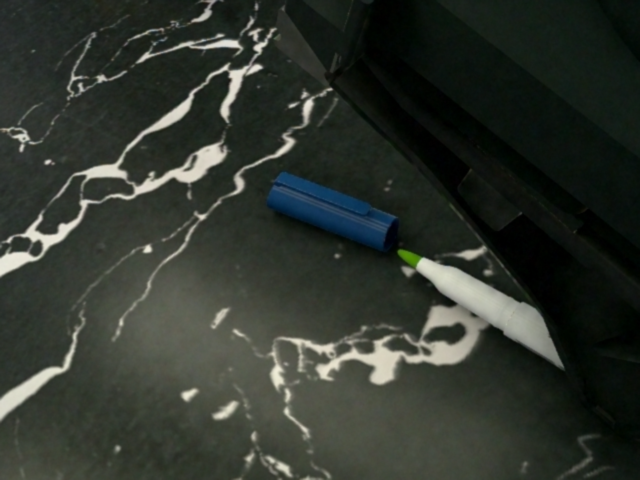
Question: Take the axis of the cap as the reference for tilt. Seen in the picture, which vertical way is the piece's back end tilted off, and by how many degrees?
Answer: Down, 8°
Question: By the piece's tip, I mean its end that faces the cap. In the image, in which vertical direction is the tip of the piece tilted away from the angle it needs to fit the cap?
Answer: Up
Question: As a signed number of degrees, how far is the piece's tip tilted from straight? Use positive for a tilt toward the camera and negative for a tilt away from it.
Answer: -5°
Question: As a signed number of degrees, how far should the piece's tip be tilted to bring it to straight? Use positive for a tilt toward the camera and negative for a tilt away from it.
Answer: +5°
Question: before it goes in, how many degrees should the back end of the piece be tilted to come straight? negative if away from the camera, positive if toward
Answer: -5°
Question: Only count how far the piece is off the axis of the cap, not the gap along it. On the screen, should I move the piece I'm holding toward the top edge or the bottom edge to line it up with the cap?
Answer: top
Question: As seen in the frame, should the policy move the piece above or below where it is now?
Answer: Above
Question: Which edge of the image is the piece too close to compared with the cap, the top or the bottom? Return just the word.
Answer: bottom
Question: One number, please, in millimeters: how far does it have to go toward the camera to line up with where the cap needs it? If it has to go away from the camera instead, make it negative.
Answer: -2.9 mm
